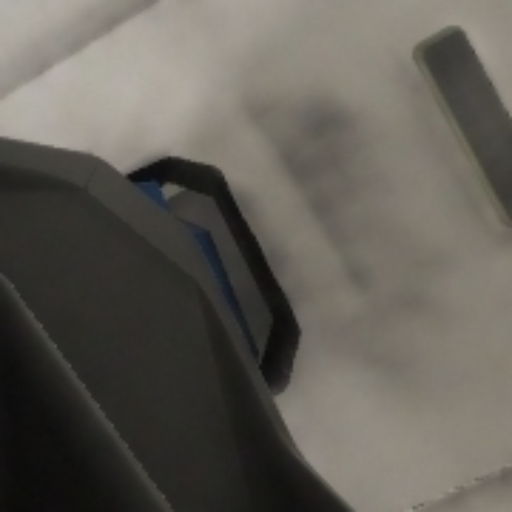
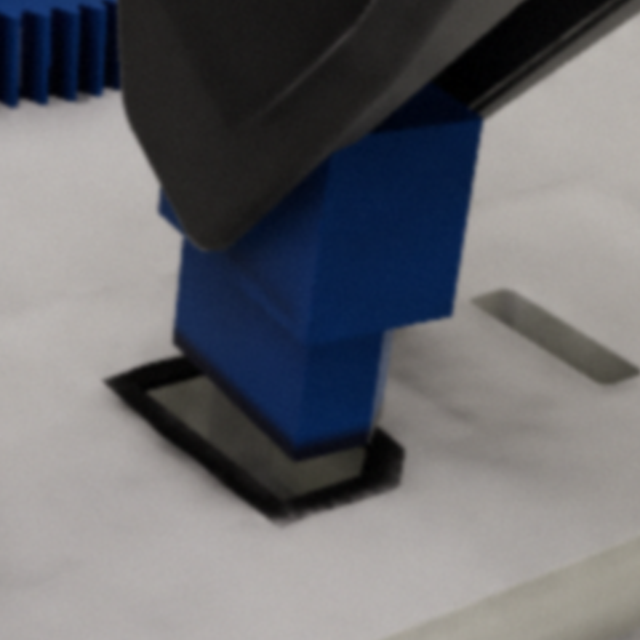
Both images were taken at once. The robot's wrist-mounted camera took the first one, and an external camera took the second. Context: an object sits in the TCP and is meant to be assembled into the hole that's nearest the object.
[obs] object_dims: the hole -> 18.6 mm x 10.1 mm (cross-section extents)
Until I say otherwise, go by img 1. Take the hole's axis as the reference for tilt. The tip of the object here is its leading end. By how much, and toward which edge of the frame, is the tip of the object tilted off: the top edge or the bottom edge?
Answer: 1.6° toward the top edge
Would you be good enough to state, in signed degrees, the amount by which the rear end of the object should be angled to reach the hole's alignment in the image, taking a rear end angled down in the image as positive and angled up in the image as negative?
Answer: -1.6°
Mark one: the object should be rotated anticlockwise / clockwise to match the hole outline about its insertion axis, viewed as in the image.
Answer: anticlockwise
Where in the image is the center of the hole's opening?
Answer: (197, 282)
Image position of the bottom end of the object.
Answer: (189, 311)
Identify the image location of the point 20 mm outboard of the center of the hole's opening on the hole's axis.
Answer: (97, 307)
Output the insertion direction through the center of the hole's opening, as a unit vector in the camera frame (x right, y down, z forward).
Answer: [0.39, 0.01, 0.92]
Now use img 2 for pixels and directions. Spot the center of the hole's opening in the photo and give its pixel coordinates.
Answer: (265, 423)
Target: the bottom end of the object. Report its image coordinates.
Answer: (286, 388)
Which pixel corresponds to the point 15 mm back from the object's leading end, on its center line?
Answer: (309, 200)
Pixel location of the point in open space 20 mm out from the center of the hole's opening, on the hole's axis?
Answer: (286, 173)
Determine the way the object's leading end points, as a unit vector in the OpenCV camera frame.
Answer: [-0.17, 0.90, 0.40]
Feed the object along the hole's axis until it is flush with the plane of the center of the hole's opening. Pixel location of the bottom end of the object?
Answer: (281, 437)
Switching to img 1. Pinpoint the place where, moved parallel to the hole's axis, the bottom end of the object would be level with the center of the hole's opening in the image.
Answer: (207, 305)
